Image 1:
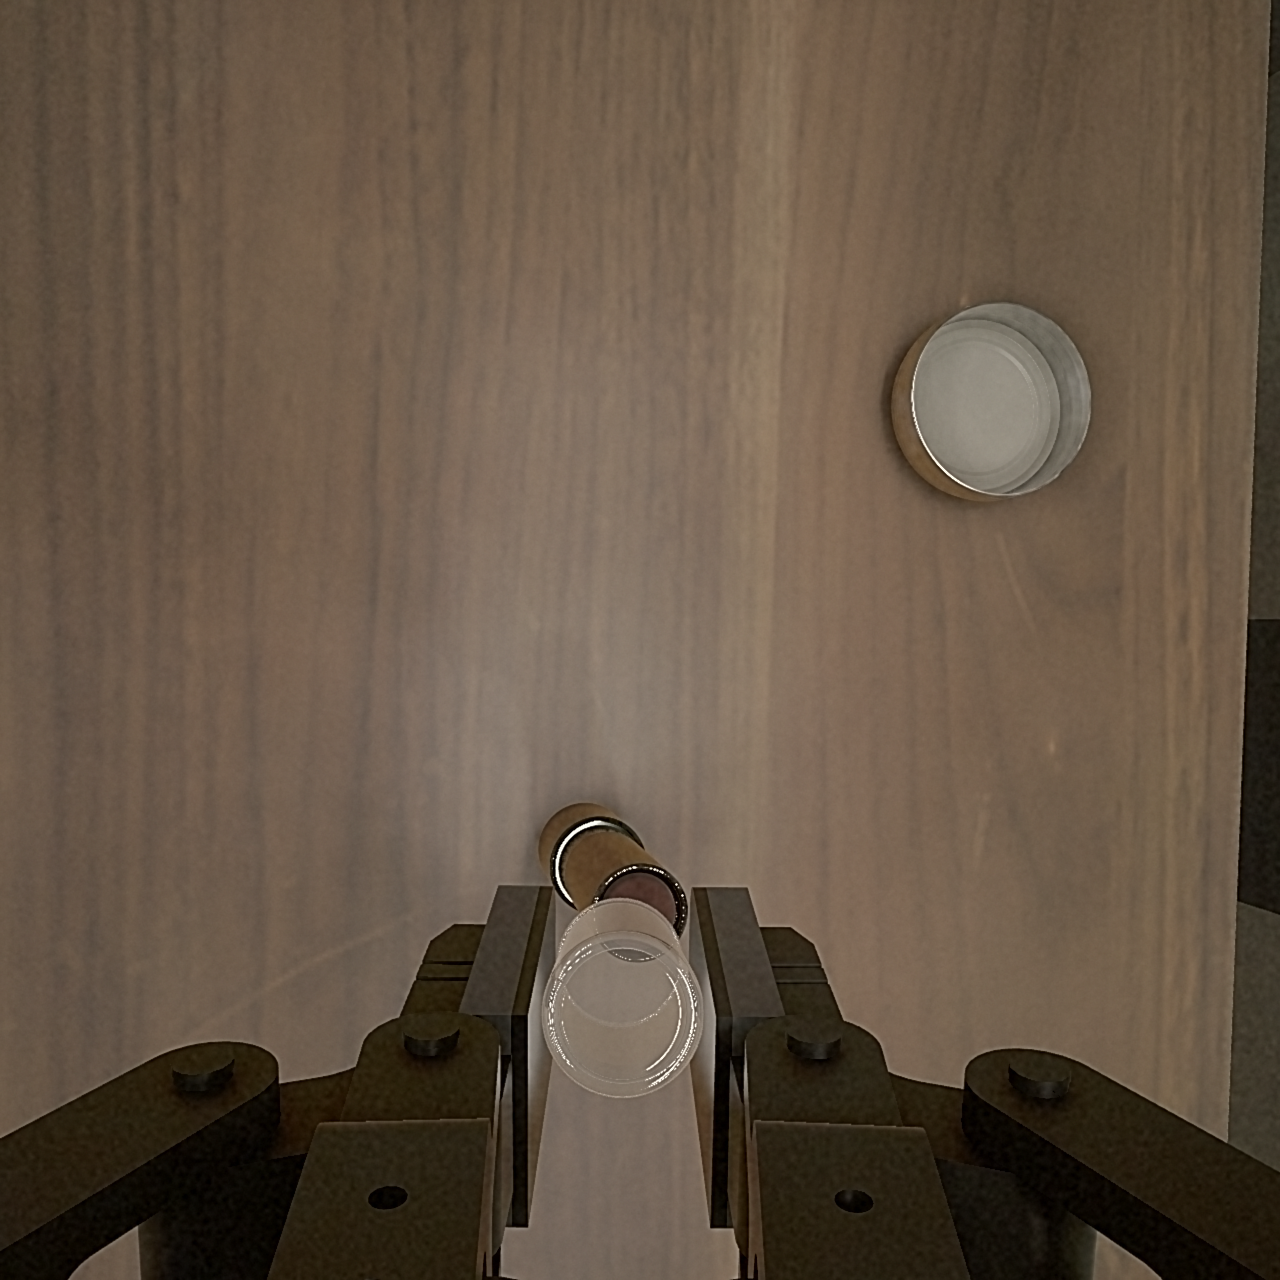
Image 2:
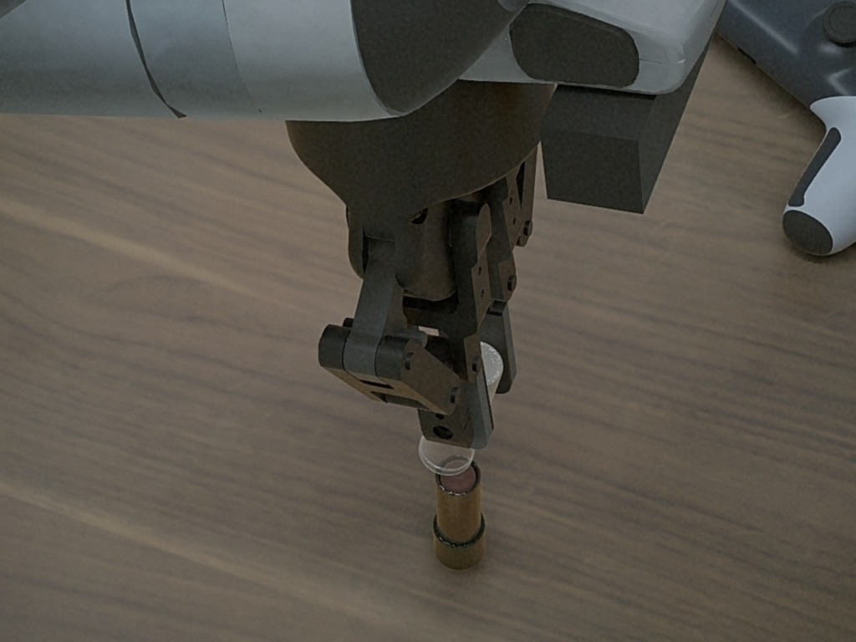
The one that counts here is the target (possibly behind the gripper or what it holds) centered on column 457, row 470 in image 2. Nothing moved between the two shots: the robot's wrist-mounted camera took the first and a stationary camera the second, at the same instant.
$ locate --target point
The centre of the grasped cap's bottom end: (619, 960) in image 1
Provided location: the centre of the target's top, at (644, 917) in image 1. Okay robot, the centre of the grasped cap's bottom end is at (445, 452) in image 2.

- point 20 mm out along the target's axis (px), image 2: (457, 443)
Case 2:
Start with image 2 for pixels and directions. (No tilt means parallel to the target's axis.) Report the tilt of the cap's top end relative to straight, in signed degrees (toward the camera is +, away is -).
-6°
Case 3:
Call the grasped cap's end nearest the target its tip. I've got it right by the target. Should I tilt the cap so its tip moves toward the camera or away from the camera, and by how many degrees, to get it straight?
Tip away from the camera, 6°
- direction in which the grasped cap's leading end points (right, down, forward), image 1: [-0.02, 0.14, 0.99]
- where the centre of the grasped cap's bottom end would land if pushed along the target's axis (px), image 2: (445, 455)
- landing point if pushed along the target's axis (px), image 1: (617, 956)
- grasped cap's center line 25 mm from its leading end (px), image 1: (621, 982)
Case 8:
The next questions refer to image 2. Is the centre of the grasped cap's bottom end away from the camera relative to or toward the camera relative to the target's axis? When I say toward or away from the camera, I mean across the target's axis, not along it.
away
